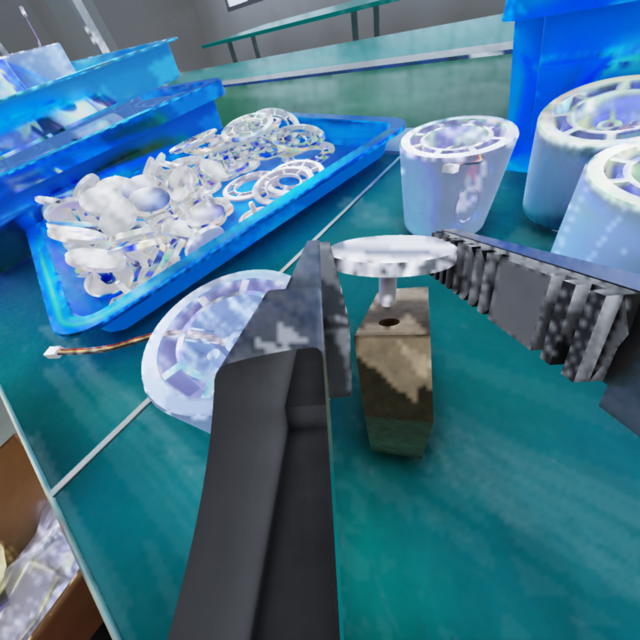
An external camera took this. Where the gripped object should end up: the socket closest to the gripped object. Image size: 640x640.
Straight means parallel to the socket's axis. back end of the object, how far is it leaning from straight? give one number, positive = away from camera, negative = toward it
-5°

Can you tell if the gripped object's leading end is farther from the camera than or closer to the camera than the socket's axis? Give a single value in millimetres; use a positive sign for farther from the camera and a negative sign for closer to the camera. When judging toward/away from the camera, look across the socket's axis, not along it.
1.9

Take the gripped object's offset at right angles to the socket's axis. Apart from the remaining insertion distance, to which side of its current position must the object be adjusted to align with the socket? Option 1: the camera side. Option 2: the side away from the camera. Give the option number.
1

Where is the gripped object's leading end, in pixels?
(387, 304)

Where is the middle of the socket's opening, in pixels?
(389, 322)

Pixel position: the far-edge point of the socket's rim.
(388, 318)

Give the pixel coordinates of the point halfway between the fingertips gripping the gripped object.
(380, 256)

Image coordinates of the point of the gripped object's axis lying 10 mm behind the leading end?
(388, 270)

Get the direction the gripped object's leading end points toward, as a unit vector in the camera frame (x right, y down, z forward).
[0.07, 0.90, 0.43]
